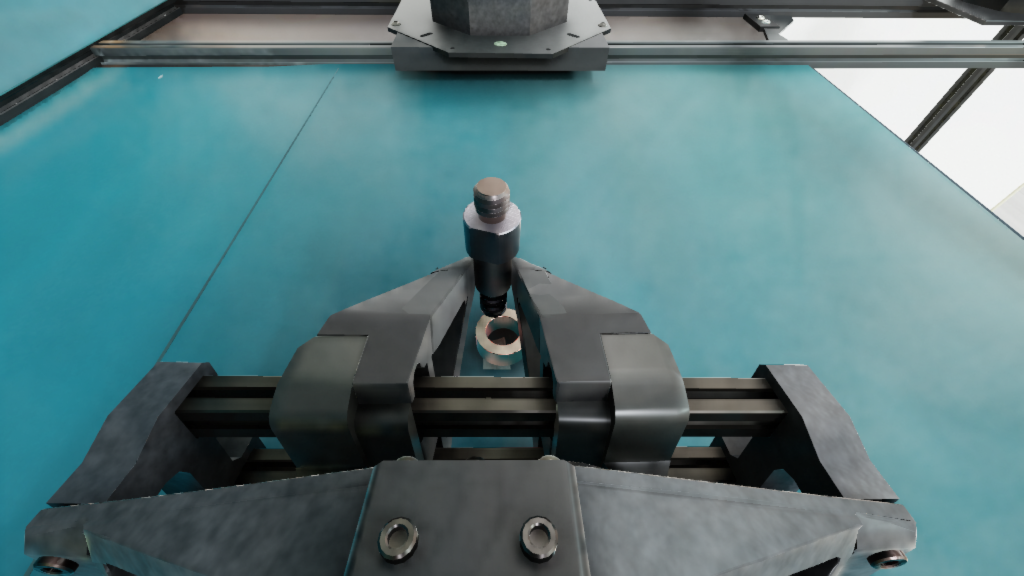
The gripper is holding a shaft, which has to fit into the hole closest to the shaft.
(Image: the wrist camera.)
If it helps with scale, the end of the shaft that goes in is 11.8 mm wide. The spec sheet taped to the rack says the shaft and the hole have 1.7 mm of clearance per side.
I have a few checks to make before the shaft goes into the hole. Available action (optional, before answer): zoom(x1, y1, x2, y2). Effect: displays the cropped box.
zoom(440, 240, 600, 400)
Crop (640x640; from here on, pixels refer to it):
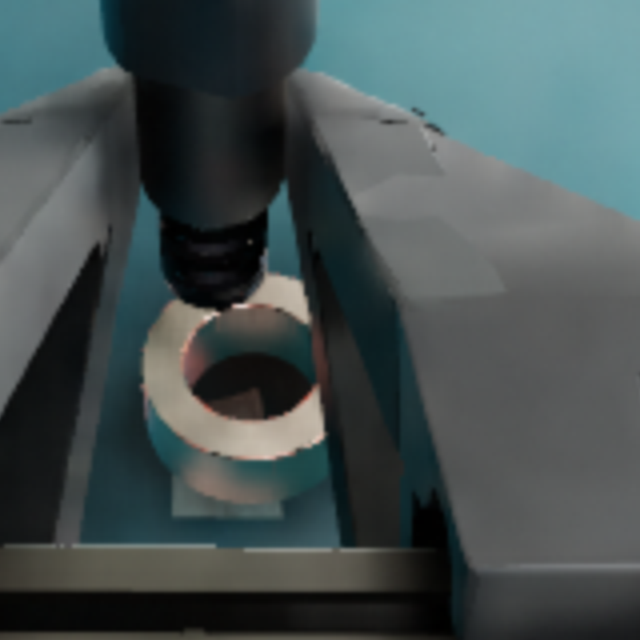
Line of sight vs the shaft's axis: 35°
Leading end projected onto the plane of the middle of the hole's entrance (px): (216, 303)
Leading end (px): (215, 275)

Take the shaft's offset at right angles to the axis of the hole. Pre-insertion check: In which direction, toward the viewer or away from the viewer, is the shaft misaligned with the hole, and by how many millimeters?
Away from the viewer, 8 mm

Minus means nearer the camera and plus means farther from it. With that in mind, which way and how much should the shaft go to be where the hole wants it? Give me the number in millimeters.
-8 mm

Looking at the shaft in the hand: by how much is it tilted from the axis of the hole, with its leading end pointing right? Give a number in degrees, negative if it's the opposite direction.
-1
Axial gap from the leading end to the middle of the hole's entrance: 6 mm
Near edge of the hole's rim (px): (254, 420)

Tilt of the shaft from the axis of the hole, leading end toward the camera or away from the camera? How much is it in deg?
1° away
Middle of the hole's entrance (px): (251, 361)
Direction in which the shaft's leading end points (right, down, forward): [-0.03, 0.62, 0.78]
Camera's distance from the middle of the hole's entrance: 17.4 cm
